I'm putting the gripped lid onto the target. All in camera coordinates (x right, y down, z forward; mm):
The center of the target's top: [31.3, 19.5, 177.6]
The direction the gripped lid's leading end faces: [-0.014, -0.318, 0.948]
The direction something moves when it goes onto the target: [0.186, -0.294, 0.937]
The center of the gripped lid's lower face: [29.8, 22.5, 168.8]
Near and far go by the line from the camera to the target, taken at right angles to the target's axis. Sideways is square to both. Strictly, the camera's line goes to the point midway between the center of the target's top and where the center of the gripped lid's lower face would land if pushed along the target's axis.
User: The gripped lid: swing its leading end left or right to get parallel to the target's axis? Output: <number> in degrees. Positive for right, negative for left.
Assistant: 11

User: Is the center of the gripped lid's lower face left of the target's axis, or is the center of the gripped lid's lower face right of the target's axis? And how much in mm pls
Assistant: 0 mm

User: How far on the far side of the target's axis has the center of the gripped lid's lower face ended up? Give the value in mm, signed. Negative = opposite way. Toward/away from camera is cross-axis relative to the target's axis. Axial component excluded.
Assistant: 0

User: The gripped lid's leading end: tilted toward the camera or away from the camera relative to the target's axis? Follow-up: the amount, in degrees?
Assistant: 1 degree toward
